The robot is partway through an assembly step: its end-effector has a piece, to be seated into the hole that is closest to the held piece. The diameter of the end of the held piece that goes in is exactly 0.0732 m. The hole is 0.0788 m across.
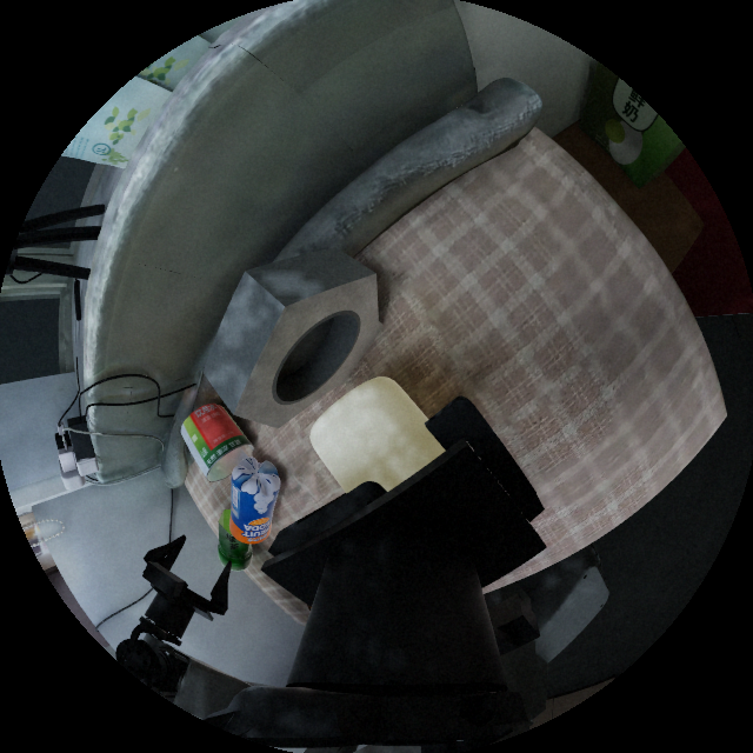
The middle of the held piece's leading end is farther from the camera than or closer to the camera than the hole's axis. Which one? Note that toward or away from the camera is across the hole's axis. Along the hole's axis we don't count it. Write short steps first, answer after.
Leading end at [348, 406], hole at [319, 360]
Gap along the axis ≈ 37.0 mm
Pushed straight in, it lands at [312, 372]
Its miss has a component of 3.1 px farther from the camera
Scale that way ≈ 0.55 px/mm
Offset = 3.1 / 0.55 = 5.6 mm
So: farther

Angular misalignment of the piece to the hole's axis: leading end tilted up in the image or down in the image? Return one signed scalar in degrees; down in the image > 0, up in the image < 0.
-10
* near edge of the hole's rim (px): [301, 340]
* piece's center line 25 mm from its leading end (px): [370, 434]
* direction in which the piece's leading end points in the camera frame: [-0.62, -0.75, 0.25]
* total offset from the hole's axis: 11.5 mm
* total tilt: 10°
